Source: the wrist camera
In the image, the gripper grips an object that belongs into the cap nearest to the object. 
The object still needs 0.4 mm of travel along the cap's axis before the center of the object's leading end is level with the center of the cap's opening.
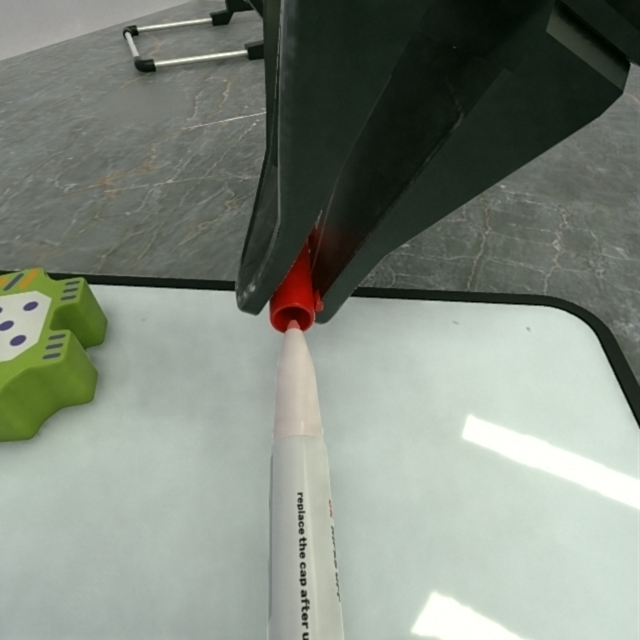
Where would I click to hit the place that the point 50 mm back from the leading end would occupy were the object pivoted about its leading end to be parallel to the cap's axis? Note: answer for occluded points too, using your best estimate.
[307, 559]
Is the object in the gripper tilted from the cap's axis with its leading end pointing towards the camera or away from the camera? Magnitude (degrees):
Away, 2.6 degrees
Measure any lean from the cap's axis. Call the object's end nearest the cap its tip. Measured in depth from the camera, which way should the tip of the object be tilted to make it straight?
Toward the camera
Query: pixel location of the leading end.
[293, 321]
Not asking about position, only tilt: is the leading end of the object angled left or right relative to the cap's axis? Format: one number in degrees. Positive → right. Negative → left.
0.8
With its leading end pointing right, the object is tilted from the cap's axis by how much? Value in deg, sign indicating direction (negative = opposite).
0.8
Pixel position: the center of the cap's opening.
[292, 319]
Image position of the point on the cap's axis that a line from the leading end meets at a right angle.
[292, 321]
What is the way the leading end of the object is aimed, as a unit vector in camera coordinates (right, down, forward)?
[-0.07, -0.69, 0.72]
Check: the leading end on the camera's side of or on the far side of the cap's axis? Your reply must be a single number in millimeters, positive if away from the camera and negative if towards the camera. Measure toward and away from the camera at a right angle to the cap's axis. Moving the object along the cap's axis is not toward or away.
0
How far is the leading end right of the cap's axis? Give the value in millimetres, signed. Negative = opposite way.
0
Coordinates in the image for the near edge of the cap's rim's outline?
[291, 306]
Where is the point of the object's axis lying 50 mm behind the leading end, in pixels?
[302, 555]
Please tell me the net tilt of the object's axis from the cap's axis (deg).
2.7 degrees
